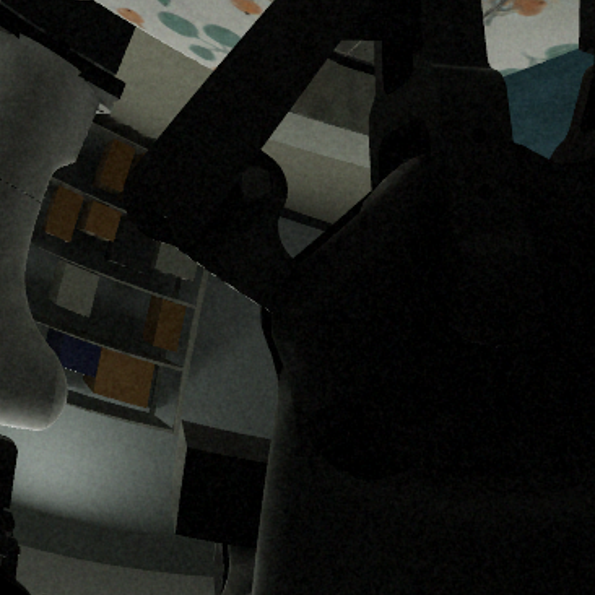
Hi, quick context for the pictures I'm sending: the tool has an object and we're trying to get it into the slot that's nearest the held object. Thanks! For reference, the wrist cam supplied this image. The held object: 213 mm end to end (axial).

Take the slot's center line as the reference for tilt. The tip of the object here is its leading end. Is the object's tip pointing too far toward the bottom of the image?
No
